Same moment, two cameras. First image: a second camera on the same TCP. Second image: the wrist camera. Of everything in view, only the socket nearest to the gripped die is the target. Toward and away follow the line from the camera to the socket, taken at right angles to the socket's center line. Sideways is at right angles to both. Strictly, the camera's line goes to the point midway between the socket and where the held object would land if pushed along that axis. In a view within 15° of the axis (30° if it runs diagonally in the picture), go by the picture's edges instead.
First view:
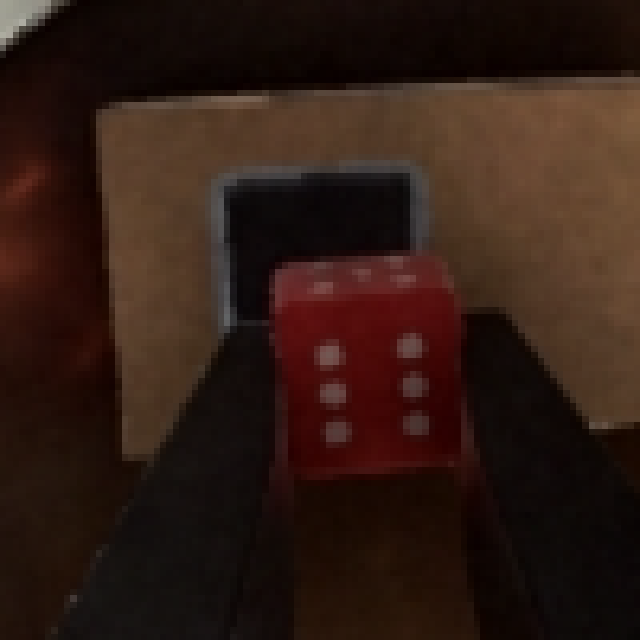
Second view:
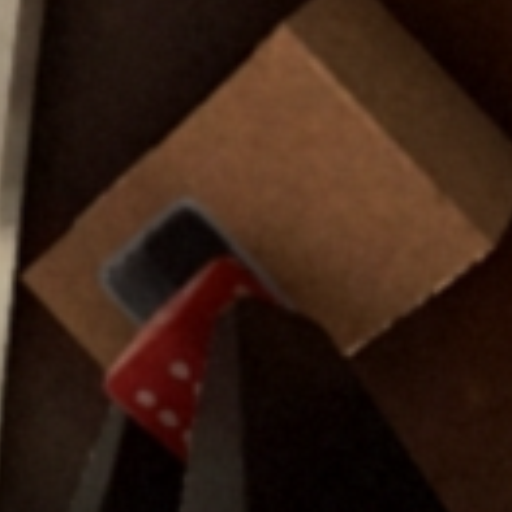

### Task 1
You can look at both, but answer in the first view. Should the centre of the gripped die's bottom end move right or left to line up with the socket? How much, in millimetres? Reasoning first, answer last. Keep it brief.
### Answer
Leading end at [363, 336], socket at [322, 274]
Gap along the axis ≈ 1.7 mm
Pushed straight in, it lands at [362, 332]
Its miss has a component of 39.2 px right
Scale that way ≈ 11.91 px/mm
Offset = 39.2 / 11.91 = 3.3 mm
So: Left, 3.3 mm
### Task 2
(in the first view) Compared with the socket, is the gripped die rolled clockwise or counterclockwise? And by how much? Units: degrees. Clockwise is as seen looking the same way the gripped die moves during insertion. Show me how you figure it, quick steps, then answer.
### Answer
Across its leading end, its midline runs from [279, 345] to [447, 328]
Matched to the socket, that would run from [279, 342] to [447, 331]
So it's rolled about 2° counterclockwise
So: Counterclockwise, 2°
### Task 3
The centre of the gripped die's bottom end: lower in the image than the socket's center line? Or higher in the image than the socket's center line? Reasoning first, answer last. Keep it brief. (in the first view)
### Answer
Leading end at [363, 336], socket at [322, 274]
Gap along the axis ≈ 1.7 mm
Pushed straight in, it lands at [362, 332]
Its miss has a component of 58.7 px down in the image
Scale that way ≈ 11.72 px/mm
Offset = 58.7 / 11.72 = 5.0 mm
So: Lower
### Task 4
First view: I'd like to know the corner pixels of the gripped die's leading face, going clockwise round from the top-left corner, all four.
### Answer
[270, 262], [441, 246], [452, 407], [288, 424]
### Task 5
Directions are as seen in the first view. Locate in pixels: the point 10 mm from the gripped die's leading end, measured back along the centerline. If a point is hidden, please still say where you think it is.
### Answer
[370, 373]
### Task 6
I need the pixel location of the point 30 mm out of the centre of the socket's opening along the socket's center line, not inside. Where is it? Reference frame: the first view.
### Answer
[332, 350]
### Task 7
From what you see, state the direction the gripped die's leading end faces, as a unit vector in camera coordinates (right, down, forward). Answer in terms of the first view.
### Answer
[-0.07, -0.27, 0.96]
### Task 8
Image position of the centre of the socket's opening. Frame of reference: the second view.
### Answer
[195, 296]
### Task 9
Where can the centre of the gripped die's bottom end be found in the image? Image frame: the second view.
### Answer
[238, 326]
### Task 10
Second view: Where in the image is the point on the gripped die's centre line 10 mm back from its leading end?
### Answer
[201, 381]
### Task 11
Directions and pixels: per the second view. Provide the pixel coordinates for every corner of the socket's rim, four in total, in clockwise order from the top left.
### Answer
[99, 277], [187, 199], [297, 316], [202, 386]
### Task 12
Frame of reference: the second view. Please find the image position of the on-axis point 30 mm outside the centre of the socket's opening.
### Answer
[45, 451]
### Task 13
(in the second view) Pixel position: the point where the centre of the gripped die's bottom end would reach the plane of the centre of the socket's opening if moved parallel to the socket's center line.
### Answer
[245, 318]
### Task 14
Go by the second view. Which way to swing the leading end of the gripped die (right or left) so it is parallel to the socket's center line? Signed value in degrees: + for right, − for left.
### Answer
5
